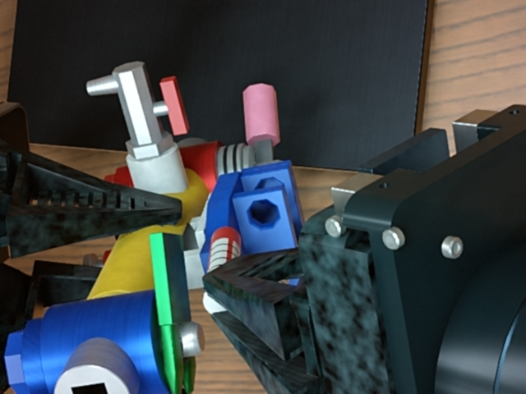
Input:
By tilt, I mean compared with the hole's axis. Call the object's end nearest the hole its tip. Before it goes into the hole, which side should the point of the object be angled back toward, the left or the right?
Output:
It should be angled back toward the right.

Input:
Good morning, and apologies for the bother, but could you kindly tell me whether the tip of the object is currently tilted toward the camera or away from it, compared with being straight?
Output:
Away

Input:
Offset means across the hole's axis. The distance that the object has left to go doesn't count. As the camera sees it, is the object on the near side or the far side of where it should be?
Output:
the near side

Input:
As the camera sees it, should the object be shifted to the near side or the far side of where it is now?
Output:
the far side

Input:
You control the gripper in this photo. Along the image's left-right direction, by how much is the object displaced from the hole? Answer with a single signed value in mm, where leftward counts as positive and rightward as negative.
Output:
+8.9 mm

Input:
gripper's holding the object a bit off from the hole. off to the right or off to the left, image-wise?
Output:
to the left

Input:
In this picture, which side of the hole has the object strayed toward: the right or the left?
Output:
It has strayed toward the left.
